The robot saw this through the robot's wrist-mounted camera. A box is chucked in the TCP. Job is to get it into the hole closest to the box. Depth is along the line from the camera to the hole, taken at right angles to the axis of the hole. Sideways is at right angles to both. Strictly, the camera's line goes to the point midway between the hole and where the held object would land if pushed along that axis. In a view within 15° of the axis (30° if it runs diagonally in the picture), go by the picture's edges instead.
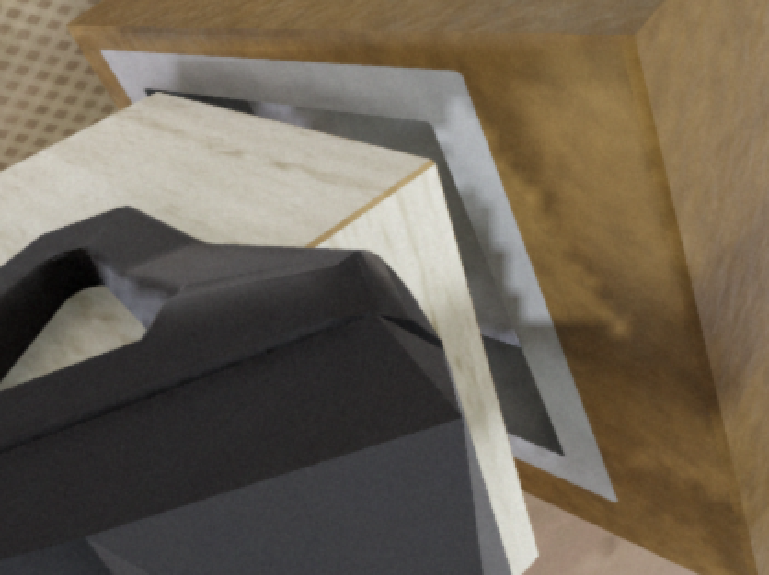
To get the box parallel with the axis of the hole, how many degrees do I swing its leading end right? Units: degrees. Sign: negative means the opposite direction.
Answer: -10
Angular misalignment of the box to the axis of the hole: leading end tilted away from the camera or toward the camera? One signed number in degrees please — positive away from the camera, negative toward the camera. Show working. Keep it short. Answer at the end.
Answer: If it were straight, the box would be seen about 68° from end-on
It's seen about 67° from end-on
Its back end leans 68 - 67 = 1° toward the camera, so its leading end points away from the camera
=> 1
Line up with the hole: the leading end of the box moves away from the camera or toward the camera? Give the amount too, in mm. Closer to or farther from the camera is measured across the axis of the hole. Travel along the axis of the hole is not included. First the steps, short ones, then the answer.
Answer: Leading end at (336, 305), hole at (345, 265)
Gap along the axis ≈ 12.9 mm
Pushed straight in, it lands at (376, 262)
Its miss has a component of 22.7 px toward the camera
Scale that way ≈ 2.02 px/mm
Offset = 22.7 / 2.02 = 11.2 mm
=> 11.2 mm away
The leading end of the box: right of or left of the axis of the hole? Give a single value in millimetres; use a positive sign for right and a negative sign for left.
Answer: 4.3
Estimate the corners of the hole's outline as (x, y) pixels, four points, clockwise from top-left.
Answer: (143, 88), (430, 122), (565, 457), (298, 343)
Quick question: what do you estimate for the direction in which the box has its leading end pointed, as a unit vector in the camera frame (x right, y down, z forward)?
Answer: [0.72, -0.49, 0.48]
